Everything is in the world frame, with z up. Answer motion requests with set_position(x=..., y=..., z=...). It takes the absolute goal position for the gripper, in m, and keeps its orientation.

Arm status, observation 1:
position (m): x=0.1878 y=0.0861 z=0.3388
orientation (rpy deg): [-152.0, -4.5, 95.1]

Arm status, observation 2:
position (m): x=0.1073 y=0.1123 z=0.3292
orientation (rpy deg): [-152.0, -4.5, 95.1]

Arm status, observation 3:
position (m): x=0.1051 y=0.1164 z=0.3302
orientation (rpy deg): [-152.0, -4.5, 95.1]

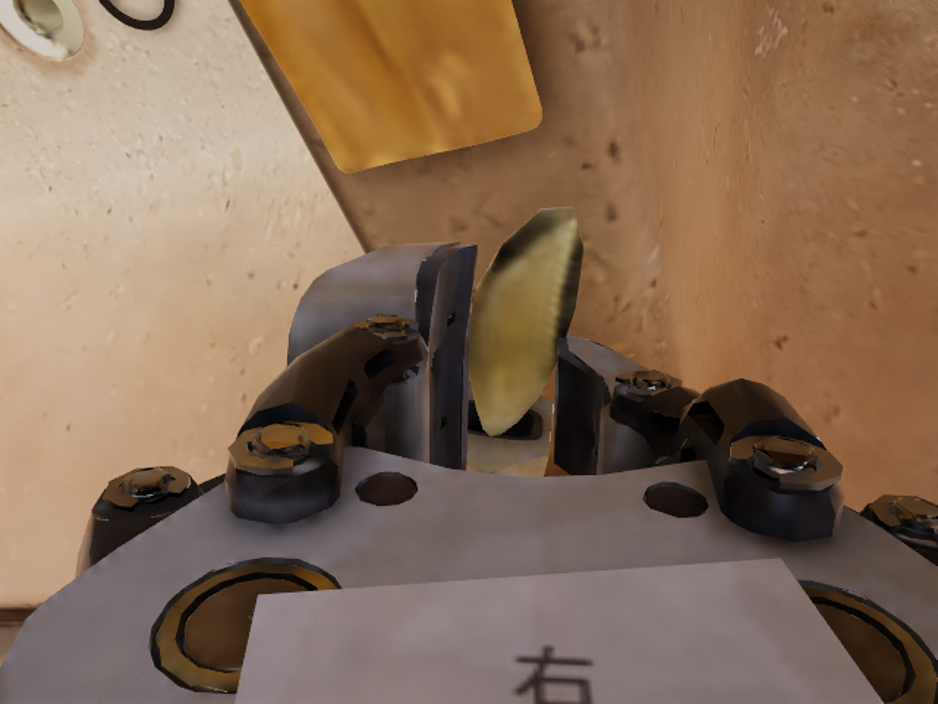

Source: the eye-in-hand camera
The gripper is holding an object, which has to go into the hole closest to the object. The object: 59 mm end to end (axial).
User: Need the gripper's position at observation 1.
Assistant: x=0.1878 y=0.0861 z=0.3388
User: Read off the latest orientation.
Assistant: [-152.0, -4.5, 95.1]
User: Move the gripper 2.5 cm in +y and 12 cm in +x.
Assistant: set_position(x=0.2251, y=0.1414, z=0.3302)
